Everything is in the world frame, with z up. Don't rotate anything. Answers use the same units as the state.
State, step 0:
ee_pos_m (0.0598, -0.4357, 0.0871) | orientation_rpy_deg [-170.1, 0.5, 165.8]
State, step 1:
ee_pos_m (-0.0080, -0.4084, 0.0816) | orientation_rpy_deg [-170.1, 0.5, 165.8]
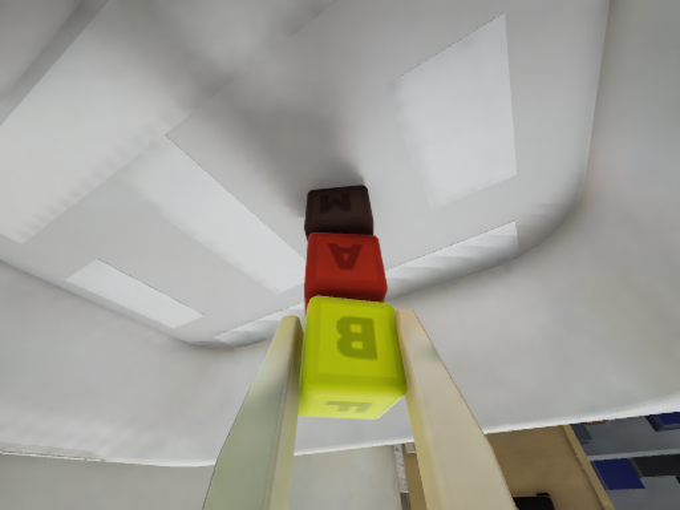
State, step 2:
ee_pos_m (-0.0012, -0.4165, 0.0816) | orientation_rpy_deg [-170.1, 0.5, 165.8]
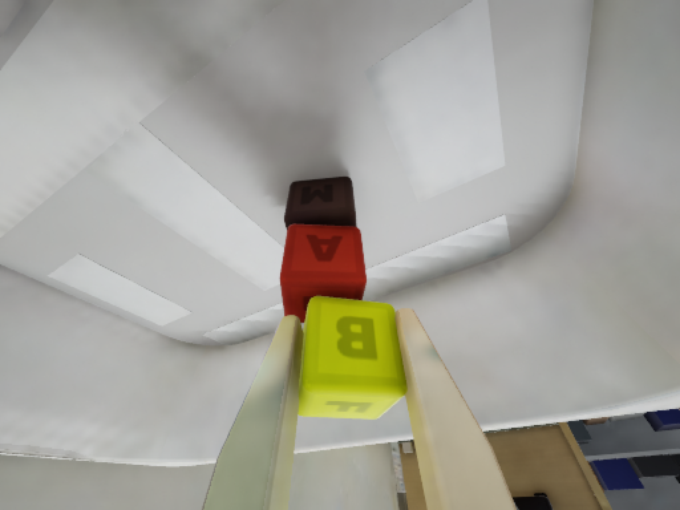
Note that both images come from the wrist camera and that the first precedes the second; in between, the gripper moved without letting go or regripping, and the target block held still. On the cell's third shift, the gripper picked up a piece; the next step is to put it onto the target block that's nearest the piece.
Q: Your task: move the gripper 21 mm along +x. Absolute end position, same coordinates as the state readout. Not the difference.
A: (0.0198, -0.4165, 0.0816)
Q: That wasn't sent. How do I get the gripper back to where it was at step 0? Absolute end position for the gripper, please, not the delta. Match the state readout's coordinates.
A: (0.0598, -0.4357, 0.0871)
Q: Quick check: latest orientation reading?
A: [-170.1, 0.5, 165.8]
